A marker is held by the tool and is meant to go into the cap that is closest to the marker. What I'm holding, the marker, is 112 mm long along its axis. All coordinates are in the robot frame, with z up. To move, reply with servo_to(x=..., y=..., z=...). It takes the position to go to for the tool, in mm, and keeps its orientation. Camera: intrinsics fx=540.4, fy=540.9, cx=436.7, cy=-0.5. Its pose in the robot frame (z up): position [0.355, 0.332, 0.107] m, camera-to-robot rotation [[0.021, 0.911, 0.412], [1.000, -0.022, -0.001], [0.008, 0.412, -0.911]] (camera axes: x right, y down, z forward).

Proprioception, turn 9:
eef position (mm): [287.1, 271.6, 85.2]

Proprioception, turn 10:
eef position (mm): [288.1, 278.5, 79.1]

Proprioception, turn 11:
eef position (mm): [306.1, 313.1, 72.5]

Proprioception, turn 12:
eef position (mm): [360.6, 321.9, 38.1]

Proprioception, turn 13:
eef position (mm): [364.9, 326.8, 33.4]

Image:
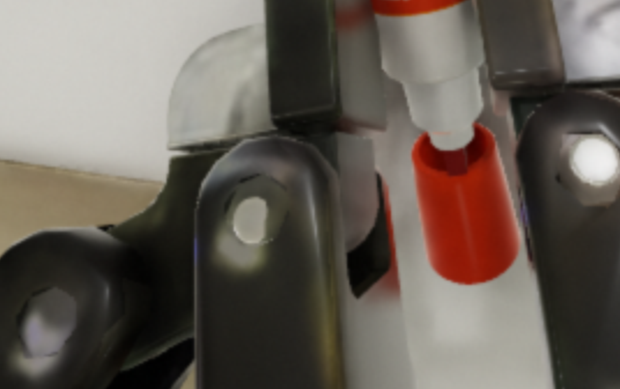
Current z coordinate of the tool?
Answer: 33.4 mm
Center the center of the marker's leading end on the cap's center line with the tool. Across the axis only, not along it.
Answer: servo_to(x=365.0, y=326.1, z=27.1)
